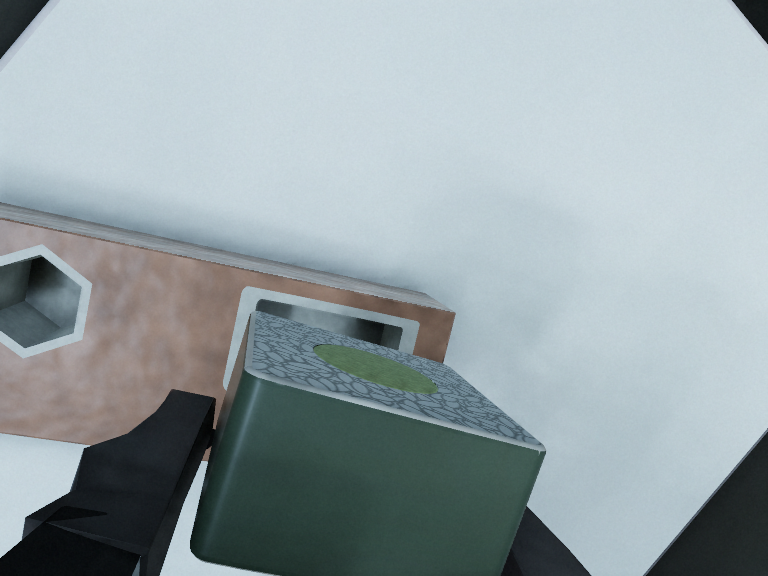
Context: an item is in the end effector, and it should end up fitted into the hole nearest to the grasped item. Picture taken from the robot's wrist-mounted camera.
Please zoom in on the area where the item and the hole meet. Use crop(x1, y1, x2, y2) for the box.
crop(110, 110, 570, 570)
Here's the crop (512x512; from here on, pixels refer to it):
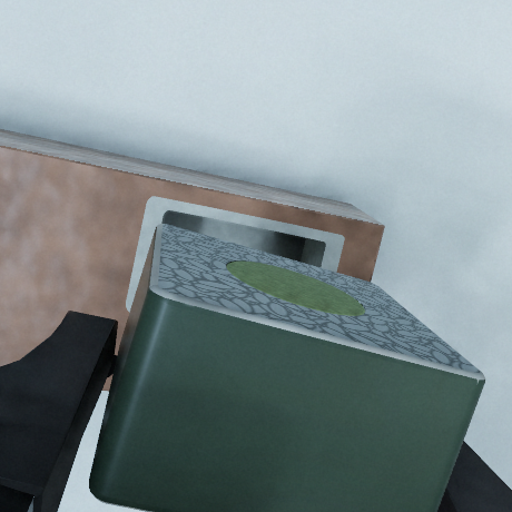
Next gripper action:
Roll the item 5° anticlockwise, as seen from its tail end. Shift the item 0.8 mm to the right and 6.5 mm toward the bottom of the picture. Then push it straight in.
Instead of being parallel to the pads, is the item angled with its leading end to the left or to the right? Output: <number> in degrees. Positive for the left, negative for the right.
-1
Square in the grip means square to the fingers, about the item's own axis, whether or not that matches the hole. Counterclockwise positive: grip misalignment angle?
-2°
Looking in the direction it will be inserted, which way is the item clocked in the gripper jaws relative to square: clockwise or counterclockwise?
Clockwise
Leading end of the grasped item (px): [252, 312]
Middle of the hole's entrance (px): [237, 272]
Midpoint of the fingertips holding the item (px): [245, 373]
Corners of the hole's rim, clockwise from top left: [164, 209], [327, 241], [305, 332], [144, 305]
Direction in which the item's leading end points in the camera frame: [-0.18, -0.16, 0.97]
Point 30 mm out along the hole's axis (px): [248, 315]
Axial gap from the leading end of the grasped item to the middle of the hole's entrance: 47.1 mm
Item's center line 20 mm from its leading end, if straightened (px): [268, 363]
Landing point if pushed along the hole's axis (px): [233, 245]
